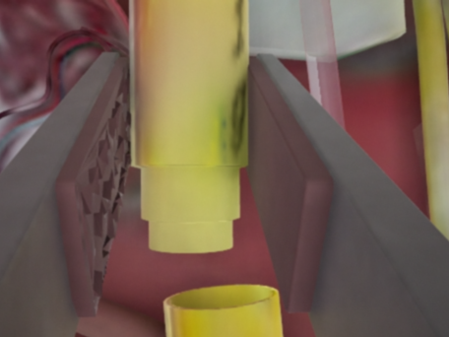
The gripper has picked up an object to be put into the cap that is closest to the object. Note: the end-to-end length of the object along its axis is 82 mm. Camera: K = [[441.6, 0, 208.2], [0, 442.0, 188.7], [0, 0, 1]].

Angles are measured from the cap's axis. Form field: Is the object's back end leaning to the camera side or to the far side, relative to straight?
The back end leans 3° to the camera side.

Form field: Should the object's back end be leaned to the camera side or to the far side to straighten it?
The back end should be leaned 3° to the far side.

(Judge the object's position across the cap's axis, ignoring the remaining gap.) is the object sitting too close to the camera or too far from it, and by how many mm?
too close to the camera, 2.3 mm

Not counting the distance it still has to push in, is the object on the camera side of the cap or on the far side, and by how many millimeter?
On the camera side, 2.3 mm.

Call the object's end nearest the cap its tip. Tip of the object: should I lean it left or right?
Right.

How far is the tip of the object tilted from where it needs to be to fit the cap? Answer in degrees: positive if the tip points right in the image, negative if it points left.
-5°

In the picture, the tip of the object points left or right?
left

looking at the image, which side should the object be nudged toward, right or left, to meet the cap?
right

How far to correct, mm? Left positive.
-5.2 mm
